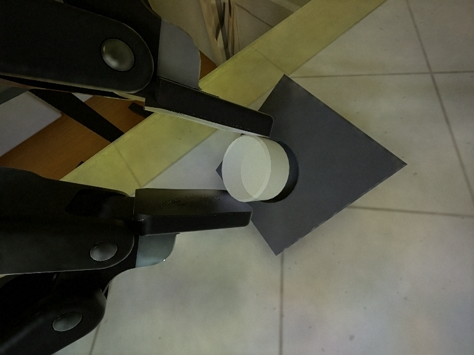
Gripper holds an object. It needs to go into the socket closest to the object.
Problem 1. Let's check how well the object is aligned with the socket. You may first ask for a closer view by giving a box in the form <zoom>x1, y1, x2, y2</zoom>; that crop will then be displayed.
<zoom>210, 90, 340, 220</zoom>
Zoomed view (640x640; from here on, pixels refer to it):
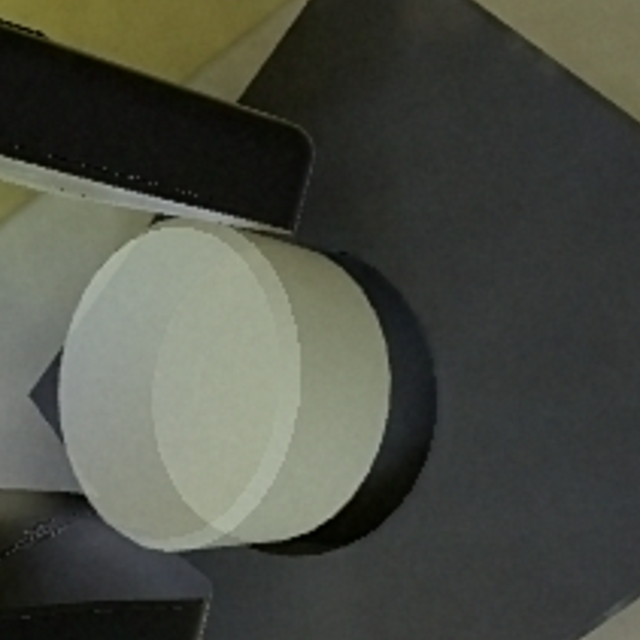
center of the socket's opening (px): (279, 400)
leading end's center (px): (255, 393)
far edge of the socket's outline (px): (154, 402)
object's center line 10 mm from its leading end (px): (180, 385)
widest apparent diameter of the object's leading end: 298 px
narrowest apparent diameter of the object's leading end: 236 px
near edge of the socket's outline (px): (437, 398)
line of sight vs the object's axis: 39°
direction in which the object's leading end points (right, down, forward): [0.73, 0.03, 0.69]
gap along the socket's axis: 5 mm
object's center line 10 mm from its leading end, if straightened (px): (194, 393)
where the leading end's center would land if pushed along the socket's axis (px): (282, 392)

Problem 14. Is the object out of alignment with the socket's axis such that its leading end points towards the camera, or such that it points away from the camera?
towards

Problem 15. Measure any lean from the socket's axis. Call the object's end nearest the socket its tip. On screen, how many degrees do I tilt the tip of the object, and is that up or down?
4°, up

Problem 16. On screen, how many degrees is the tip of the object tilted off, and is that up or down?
4°, down

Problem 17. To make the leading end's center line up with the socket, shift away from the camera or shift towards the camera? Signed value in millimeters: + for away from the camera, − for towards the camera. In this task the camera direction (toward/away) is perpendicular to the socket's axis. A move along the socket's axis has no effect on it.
0
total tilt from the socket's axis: 9°
